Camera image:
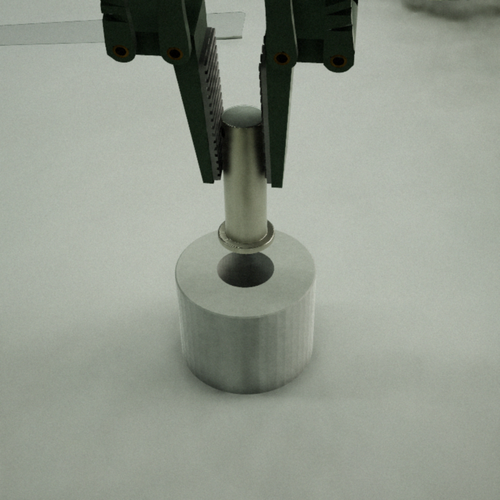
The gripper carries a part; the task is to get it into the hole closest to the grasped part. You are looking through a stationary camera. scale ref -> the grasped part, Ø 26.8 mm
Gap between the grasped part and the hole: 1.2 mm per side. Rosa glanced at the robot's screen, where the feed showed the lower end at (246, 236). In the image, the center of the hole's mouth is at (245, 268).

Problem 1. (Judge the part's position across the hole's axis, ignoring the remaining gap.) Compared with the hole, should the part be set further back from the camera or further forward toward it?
Further back
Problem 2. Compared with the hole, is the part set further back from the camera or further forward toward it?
Further forward
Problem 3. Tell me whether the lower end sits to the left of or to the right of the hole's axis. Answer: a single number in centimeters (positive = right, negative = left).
0.08
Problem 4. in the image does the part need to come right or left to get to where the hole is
left
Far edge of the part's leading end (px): (246, 219)
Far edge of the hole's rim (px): (245, 249)
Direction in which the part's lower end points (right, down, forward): [0.02, 0.77, 0.64]
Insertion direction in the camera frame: [0.02, 0.77, 0.64]
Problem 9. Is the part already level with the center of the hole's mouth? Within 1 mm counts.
No
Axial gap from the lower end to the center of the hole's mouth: 2.97 cm
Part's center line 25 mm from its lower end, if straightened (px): (245, 193)
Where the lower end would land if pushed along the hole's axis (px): (247, 283)
